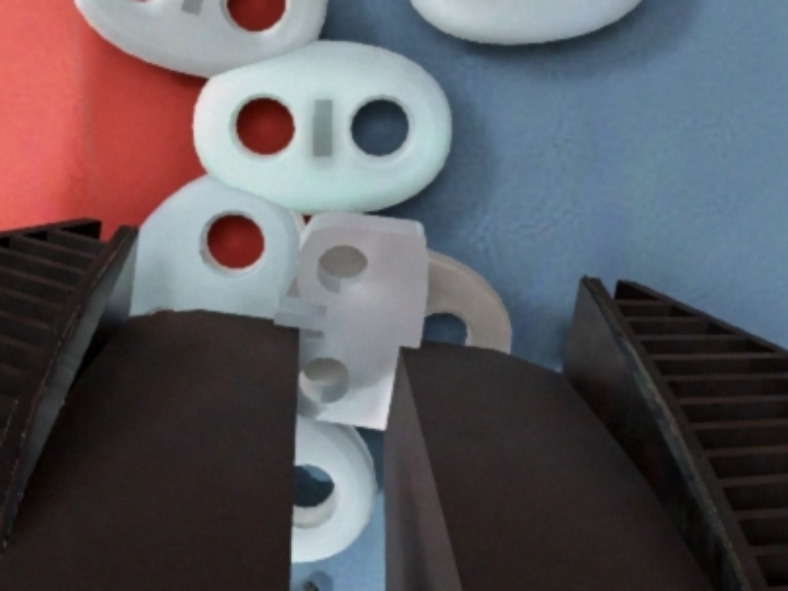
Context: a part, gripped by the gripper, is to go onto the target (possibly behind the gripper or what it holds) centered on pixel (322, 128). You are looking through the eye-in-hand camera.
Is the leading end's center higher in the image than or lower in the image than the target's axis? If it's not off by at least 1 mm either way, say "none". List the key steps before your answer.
Leading end at [348, 311], target at [322, 128]
Gap along the axis ≈ 4.6 mm
Pushed straight on, it lands at [346, 301]
Its miss has a component of 173.0 px down in the image
Scale that way ≈ 11.4 px/mm
Offset = 173.0 / 11.4 = 15.2 mm
So: lower
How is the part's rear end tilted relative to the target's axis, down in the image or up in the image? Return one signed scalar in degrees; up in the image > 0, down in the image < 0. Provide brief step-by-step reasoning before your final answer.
Leading end at [348, 311]
10 mm back along its center line: [347, 366]
If it were straight, that would be at [351, 335]
The difference has a component of 32.5 px down in the image
At about 12.66 px/mm, that's 32.5 / 12.66 = 2.6 mm
Its rear end leans asin(2.6 / 10) = 15° that way, so its leading end points up in the image
So: -15
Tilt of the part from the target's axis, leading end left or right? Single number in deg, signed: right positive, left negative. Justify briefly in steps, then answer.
Leading end at [348, 311]
10 mm back along its center line: [347, 366]
If it were straight, that would be at [351, 335]
The difference has a component of 3.6 px left
At about 12.84 px/mm, that's 3.6 / 12.84 = 0.3 mm
Its rear end leans asin(0.3 / 10) = 2° that way, so its leading end points right
So: 2
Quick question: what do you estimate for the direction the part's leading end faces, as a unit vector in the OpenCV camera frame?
[0.01, -0.34, 0.94]
